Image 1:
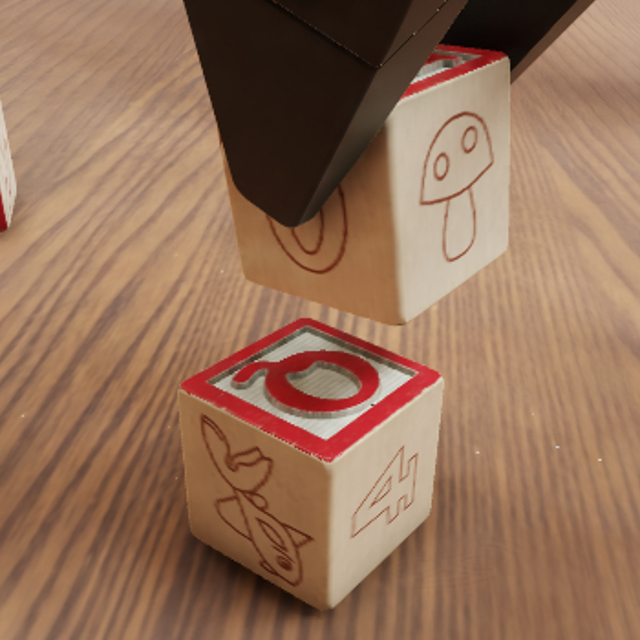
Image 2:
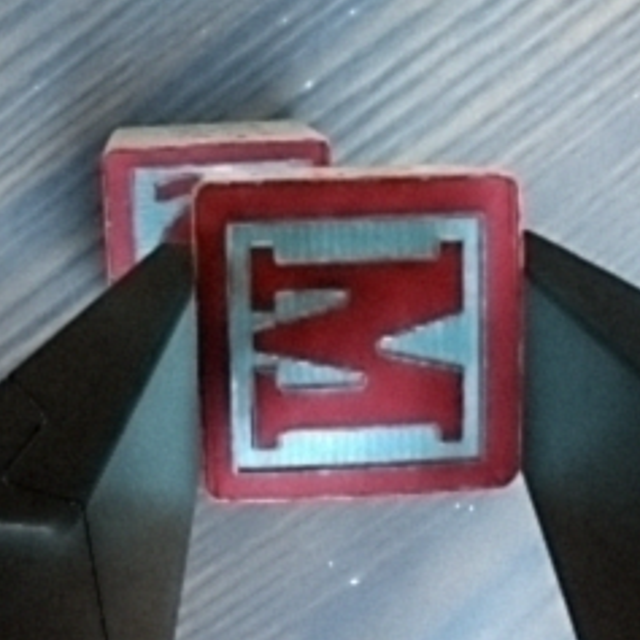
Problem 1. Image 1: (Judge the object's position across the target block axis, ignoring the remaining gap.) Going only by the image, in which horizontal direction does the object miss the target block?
Rightward

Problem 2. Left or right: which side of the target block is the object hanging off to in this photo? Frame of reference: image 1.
right

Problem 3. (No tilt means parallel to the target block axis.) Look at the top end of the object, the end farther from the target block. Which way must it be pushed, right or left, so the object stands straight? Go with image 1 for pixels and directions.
Right

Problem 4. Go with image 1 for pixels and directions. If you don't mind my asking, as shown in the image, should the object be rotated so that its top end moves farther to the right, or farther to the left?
Its top end should move 6.9° farther to the right.

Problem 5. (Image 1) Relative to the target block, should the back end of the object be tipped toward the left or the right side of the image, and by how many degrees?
Toward the right side, 6.9 degrees

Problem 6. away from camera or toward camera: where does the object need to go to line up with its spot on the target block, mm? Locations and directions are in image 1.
toward camera, 8.5 mm
